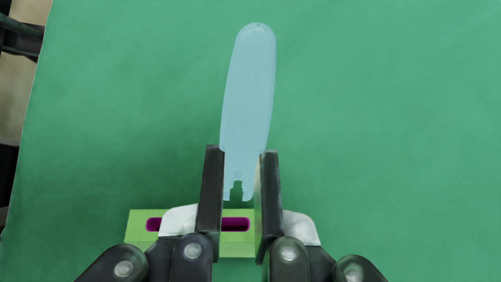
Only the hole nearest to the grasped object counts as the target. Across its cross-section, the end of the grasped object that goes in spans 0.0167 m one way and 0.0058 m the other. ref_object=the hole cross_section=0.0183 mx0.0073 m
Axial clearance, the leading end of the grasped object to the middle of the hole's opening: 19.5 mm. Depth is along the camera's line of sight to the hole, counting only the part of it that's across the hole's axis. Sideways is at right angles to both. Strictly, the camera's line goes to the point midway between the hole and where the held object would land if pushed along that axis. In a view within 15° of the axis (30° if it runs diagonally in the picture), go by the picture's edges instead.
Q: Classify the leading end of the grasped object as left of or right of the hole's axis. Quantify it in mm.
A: 8.1 mm right

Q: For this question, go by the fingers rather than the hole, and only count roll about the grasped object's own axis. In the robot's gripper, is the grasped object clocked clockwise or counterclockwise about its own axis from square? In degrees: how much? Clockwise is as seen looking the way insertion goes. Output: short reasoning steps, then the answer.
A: Across its leading end, its midline runs from (219, 194) to (252, 195)
Square in the fingers, that would run from (219, 194) to (252, 196)
So it's rolled about 1° counterclockwise
Answer: 1 degree counterclockwise

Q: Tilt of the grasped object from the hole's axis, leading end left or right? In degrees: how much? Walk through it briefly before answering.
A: Leading end at (235, 195)
50 mm back along its center line: (241, 150)
If it were straight, that would be at (217, 147)
The difference has a component of 20.5 px right
At about 2.65 px/mm, that's 20.5 / 2.65 = 7.7 mm
Its back end leans asin(7.7 / 50) = 9° that way, so its leading end points left
Answer: 9 degrees left

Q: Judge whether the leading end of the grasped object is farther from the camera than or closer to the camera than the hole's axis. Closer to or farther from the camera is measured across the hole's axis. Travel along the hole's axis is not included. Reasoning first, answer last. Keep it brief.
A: Leading end at (235, 195), hole at (231, 224)
Gap along the axis ≈ 19.5 mm
Pushed straight in, it lands at (240, 208)
Its miss has a component of 10.4 px farther from the camera
Scale that way ≈ 1.78 px/mm
Offset = 10.4 / 1.78 = 5.8 mm
Answer: Farther

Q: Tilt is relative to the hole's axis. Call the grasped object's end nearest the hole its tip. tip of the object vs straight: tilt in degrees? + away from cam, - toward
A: +6°

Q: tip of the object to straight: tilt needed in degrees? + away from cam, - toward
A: -6°

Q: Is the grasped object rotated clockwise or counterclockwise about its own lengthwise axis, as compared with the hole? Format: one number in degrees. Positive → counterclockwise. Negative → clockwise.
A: 1
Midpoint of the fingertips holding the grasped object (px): (240, 162)
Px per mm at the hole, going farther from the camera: 1.8
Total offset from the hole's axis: 9.9 mm
